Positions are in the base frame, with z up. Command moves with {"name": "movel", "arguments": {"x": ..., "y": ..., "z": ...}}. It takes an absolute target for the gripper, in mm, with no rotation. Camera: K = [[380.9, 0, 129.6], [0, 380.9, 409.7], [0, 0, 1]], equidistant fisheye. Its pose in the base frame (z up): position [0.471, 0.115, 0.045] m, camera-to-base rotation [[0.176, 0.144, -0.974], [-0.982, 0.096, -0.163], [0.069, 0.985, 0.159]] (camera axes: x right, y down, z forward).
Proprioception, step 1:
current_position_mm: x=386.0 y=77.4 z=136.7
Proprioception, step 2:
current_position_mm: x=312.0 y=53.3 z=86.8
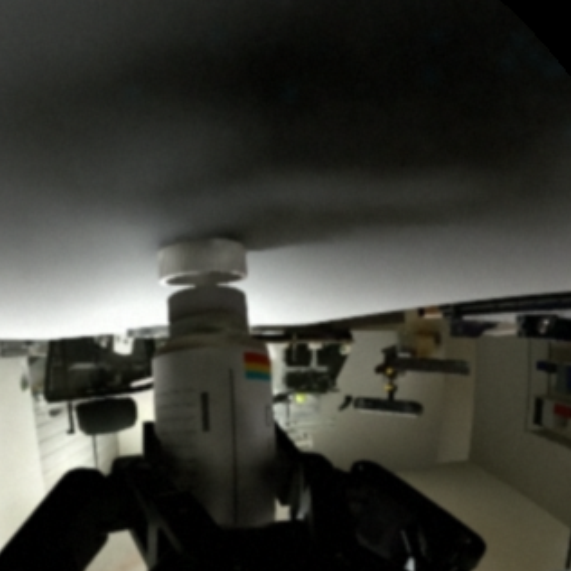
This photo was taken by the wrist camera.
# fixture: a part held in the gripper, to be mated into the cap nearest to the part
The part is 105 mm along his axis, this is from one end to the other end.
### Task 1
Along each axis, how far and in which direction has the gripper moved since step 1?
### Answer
x=-74.0 y=-24.1 z=-49.9
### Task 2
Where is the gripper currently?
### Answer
x=312.0 y=53.3 z=86.8
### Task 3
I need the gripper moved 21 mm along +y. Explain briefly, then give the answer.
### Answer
Now at x=312.0 y=53.3 z=86.8
Move by x=0.0 y=21.0 z=0.0
x: 312.0 + 0.0 = 312.0
y: 53.3 + 21.0 = 74.3
z: 86.8 + 0.0 = 86.8
=> {"name": "movel", "arguments": {"x": 312.0, "y": 74.3, "z": 86.8}}
